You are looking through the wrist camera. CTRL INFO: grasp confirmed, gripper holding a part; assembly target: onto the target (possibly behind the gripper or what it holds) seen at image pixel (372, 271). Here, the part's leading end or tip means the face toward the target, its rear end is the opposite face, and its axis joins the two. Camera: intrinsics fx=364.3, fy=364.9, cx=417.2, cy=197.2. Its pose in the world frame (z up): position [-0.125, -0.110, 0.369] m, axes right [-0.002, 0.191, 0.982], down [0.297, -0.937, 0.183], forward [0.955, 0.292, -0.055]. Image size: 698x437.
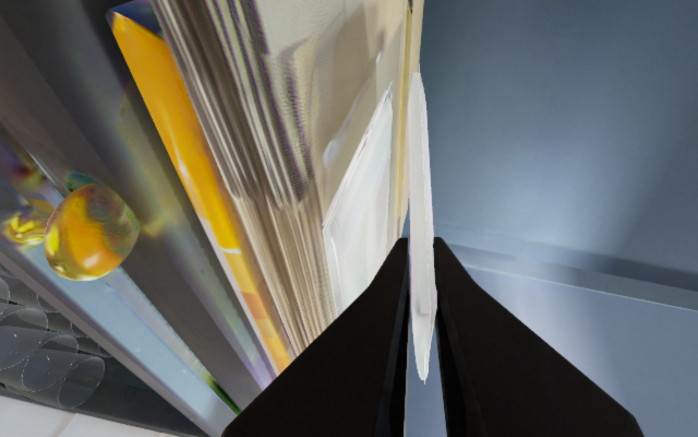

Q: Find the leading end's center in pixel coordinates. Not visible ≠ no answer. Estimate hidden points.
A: (412, 277)
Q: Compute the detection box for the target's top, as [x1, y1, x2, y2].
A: [340, 99, 394, 393]
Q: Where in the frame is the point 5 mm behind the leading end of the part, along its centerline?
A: (421, 276)
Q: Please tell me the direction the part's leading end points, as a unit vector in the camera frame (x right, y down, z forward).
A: [-1.00, 0.03, 0.00]
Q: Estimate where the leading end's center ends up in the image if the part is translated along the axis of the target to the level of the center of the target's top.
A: (369, 268)
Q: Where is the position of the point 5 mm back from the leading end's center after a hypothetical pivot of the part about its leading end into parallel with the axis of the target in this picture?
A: (421, 278)
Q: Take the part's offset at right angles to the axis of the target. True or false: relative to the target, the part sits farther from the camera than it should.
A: False
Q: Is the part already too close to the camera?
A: Yes
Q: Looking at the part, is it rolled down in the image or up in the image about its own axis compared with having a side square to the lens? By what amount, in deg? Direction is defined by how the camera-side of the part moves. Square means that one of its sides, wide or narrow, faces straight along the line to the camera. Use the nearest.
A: Up, 19 deg
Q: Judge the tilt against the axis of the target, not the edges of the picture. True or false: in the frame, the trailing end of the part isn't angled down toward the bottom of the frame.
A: True
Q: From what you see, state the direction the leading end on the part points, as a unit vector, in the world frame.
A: [0.01, -0.22, -0.97]
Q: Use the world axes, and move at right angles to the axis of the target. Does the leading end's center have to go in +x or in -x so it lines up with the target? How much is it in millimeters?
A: Unclear from this view: probably between 11.0 mm +x and 29.0 mm +x. A closer look or another angle would help.
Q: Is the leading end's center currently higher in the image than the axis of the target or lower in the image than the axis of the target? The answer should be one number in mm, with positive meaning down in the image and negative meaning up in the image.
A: -1.4
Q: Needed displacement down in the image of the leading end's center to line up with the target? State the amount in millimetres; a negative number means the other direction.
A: 1.4
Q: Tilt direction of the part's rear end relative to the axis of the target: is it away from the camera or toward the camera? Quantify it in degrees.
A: 0 deg
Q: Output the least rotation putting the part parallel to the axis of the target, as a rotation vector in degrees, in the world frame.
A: [13, 1, 0]
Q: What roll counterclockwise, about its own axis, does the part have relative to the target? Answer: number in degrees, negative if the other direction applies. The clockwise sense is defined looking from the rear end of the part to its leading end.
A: 12
